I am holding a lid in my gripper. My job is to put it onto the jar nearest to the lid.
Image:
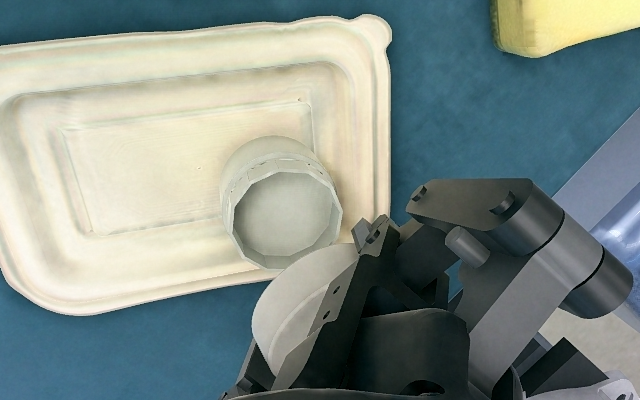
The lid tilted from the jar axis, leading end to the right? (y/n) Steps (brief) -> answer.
Leading end at [318, 299]
10 mm back along its center line: [331, 318]
If it were straight, that would be at [324, 315]
The difference has a component of 5.5 px to the right
At about 2.83 px/mm, that's 5.5 / 2.83 = 1.9 mm
Its tail end leans asin(1.9 / 10) = 11° that way, so its leading end points to the left
Final answer: No
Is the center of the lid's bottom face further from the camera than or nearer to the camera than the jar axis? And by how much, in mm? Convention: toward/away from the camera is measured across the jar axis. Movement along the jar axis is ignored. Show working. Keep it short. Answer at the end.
Leading end at [318, 299], jar at [287, 222]
Gap along the axis ≈ 29.5 mm
Pushed straight on, it lands at [303, 260]
Its miss has a component of 40.6 px further from the camera
Scale that way ≈ 2.08 px/mm
Offset = 40.6 / 2.08 = 19.5 mm
Final answer: 19.5 mm further
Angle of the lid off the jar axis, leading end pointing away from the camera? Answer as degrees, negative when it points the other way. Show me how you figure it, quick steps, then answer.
Leading end at [318, 299]
10 mm back along its center line: [331, 318]
If it were straight, that would be at [324, 315]
The difference has a component of 7.0 px further from the camera
At about 2.25 px/mm, that's 7.0 / 2.25 = 3.1 mm
Its tail end leans asin(3.1 / 10) = 18° that way, so its leading end points nearer to the camera
Final answer: -18
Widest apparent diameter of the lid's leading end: 146 px
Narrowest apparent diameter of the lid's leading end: 83 px
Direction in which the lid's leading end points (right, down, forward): [-0.48, -0.55, 0.69]
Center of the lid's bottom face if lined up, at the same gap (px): [300, 258]
